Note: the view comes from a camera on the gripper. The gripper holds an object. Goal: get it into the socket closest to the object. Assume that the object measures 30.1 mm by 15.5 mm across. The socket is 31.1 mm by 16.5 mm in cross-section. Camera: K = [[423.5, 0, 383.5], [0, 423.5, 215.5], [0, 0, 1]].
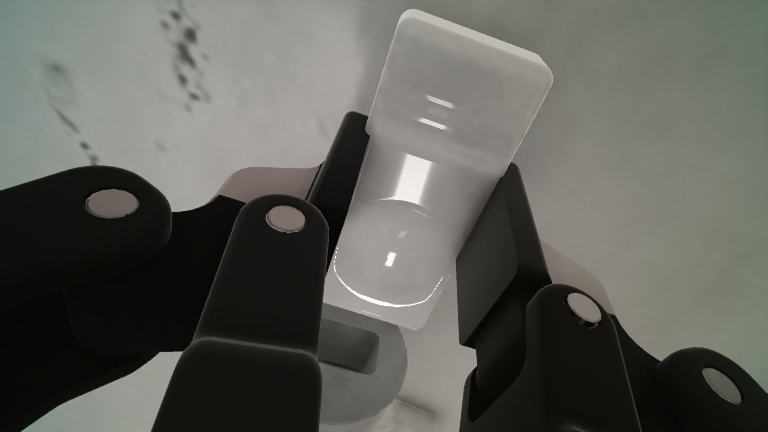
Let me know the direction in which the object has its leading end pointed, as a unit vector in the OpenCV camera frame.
[-0.31, 0.80, 0.52]
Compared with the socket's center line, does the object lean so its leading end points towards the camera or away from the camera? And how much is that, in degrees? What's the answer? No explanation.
4° towards
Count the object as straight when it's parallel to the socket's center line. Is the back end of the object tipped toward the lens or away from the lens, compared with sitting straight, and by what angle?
Away from the lens, 4°
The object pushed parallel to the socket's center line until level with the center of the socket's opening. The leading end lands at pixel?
(341, 360)
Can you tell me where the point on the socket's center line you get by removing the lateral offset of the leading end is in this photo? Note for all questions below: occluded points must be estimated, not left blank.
(358, 281)
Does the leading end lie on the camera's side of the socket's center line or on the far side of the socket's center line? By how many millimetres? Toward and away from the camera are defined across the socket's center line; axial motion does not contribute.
4.7 mm to the camera's side
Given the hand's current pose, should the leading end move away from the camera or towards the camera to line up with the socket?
away
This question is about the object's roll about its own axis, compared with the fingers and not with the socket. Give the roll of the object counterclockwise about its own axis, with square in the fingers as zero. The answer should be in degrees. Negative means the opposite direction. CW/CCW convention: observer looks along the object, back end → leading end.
-1
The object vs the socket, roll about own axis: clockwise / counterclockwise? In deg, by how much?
2° clockwise
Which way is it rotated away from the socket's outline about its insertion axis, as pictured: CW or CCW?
CW
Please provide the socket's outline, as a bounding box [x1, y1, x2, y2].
[278, 309, 380, 377]
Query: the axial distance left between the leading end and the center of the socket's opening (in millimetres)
29.8
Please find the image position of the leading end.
(369, 300)
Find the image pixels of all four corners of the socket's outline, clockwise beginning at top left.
(292, 309), (380, 334), (375, 377), (278, 351)
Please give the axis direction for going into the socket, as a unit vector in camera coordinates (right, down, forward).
[-0.31, 0.75, 0.59]
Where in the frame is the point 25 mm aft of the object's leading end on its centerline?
(399, 228)
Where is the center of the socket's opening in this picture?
(332, 342)
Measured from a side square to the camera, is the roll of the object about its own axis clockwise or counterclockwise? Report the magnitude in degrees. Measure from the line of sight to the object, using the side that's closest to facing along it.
8° counterclockwise
